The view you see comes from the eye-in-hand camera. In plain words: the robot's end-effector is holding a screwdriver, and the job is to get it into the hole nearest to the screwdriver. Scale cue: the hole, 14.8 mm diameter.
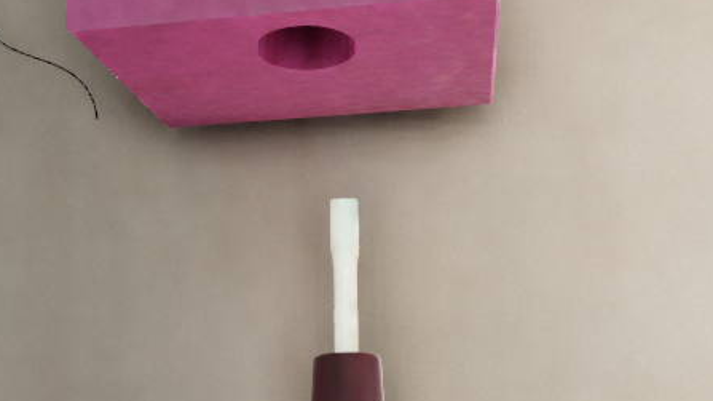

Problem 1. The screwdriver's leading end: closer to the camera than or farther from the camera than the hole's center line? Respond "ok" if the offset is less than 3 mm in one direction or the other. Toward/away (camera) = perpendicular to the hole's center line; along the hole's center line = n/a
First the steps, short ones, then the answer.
Leading end at (344, 199), hole at (306, 49)
Gap along the axis ≈ 22.8 mm
Pushed straight in, it lands at (340, 49)
Its miss has a component of 0.7 px farther from the camera
Scale that way ≈ 2.98 px/mm
Offset = 0.7 / 2.98 = 0.2 mm
So: ok
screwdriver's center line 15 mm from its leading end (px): (345, 304)
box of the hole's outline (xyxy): [255, 25, 357, 70]
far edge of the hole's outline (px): (307, 69)
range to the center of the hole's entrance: 12.6 cm
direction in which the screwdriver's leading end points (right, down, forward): [-0.02, -0.97, 0.23]
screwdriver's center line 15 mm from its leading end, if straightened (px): (346, 304)
